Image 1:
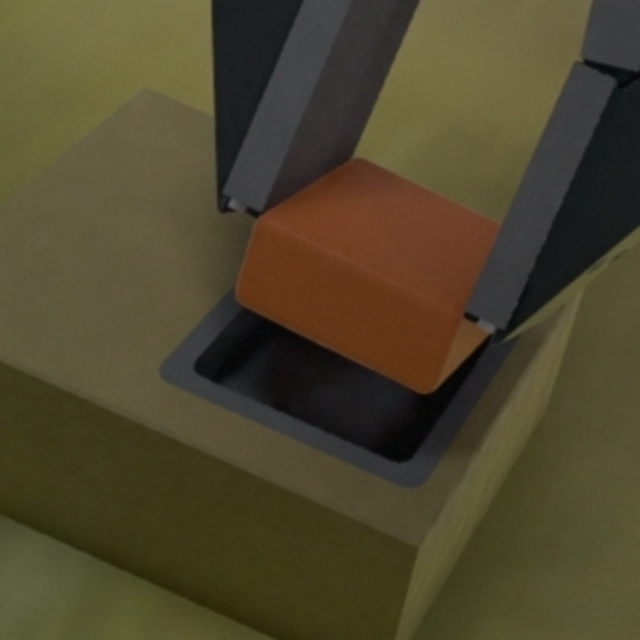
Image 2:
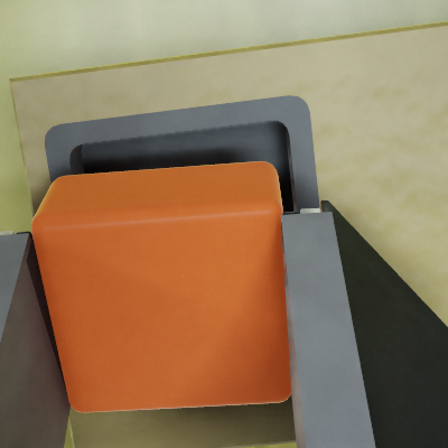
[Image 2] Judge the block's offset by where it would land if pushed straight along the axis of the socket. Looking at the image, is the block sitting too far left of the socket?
Yes

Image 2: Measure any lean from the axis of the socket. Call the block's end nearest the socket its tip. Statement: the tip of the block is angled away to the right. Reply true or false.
false

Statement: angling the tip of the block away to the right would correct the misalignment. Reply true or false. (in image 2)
true

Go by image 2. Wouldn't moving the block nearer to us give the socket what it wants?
Yes

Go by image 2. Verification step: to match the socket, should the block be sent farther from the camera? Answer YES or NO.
NO

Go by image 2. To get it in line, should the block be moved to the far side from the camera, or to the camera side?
To the camera side, 1.7 mm.

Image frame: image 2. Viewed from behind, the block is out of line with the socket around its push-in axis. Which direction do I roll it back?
Counterclockwise

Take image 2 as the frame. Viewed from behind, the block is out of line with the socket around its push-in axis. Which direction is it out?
Clockwise

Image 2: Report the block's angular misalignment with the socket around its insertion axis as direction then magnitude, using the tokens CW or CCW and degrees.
CW 2

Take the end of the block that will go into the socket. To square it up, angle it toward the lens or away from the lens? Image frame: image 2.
Away from the lens
